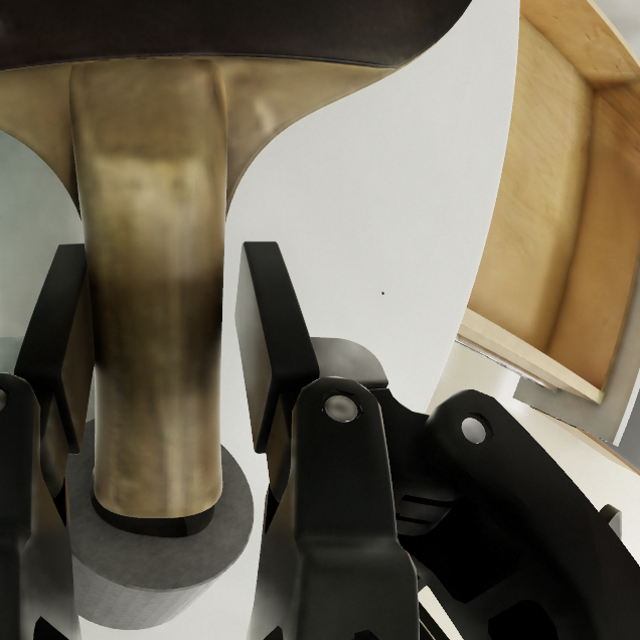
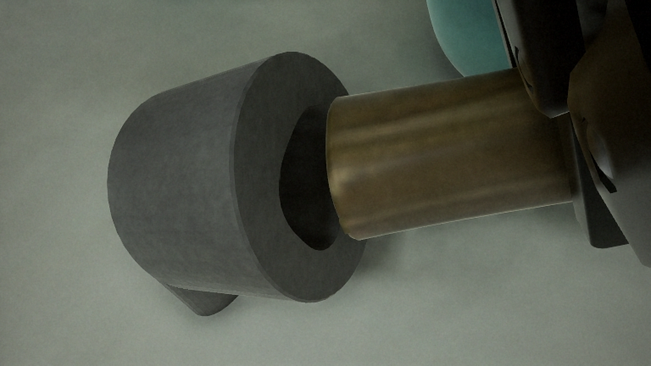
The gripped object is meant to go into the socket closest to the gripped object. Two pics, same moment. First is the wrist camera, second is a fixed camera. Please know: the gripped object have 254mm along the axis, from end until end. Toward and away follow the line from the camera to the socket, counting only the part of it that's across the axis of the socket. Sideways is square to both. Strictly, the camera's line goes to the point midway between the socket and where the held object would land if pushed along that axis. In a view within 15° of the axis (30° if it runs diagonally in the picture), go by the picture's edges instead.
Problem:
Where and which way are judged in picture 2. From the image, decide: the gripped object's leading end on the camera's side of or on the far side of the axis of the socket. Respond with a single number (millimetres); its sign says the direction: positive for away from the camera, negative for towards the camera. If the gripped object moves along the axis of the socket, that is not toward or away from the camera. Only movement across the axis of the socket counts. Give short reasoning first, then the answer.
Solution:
Picture 2: leading end at x=340, y=168, socket at x=321, y=175
Picture 1: leading end at x=158, y=484, socket at x=154, y=490
Let g be the gap along the axis, d the offset away from picture 2's camera, and s the offset downward in picture 2
s ≈ -1.4 mm
In picture 2 it looks 4.5 mm out along the axis: 0.84 g + 0.54 d = 4.5
In picture 1 it looks 0.3 mm across the axis (right is positive): -0.86 d + 0.5 s = 0.3
Solving: g = 6.1 mm, d = -1.2 mm
Answer: -1.2
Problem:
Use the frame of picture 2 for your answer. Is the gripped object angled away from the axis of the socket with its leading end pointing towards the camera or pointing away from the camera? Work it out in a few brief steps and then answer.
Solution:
If it were straight, the gripped object would be seen about 60° from end-on
It's seen about 78° from end-on
Its rear end leans 78 - 60 = 18° away from the camera, so its leading end points towards the camera
Answer: towards
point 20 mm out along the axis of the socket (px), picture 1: x=173, y=449
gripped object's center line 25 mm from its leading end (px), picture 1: x=157, y=410
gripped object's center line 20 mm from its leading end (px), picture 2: x=426, y=152
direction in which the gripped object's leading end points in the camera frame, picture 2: [-0.95, 0.17, 0.25]
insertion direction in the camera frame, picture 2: [-0.85, 0.07, 0.53]
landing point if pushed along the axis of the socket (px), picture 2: x=318, y=170
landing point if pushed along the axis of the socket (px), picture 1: x=152, y=495
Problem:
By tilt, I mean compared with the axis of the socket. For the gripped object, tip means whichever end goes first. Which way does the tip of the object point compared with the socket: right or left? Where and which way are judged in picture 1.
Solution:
Right
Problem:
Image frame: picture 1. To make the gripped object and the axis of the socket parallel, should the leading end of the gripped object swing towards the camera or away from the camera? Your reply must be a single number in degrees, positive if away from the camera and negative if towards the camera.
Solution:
5
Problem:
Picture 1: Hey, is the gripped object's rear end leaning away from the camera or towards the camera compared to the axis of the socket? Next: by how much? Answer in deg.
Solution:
5° away
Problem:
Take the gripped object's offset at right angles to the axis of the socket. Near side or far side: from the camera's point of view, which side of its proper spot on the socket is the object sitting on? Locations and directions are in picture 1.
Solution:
Near side
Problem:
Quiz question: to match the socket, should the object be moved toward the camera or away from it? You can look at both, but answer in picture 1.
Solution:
Away from it
